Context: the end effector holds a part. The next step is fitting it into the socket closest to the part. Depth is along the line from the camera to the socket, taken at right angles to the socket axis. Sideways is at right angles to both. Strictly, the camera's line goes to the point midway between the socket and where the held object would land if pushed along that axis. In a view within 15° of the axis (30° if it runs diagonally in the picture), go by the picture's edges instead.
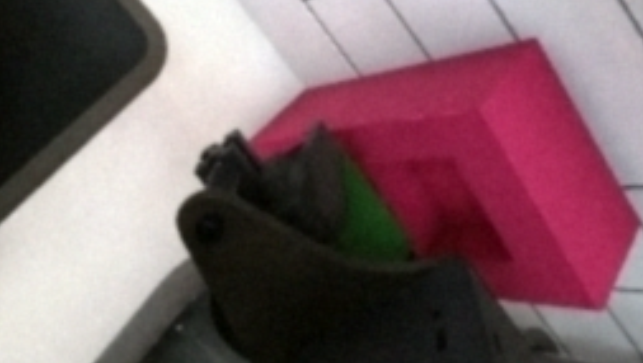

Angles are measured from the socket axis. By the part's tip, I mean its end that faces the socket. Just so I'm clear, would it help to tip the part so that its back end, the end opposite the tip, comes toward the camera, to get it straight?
No
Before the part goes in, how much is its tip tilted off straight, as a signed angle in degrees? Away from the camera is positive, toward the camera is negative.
+11°
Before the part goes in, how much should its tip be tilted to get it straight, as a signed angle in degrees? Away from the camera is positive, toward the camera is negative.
-11°
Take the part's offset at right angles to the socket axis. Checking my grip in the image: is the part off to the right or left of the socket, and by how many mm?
Left, 24 mm
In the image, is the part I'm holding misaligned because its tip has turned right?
No
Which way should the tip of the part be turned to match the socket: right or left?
Right
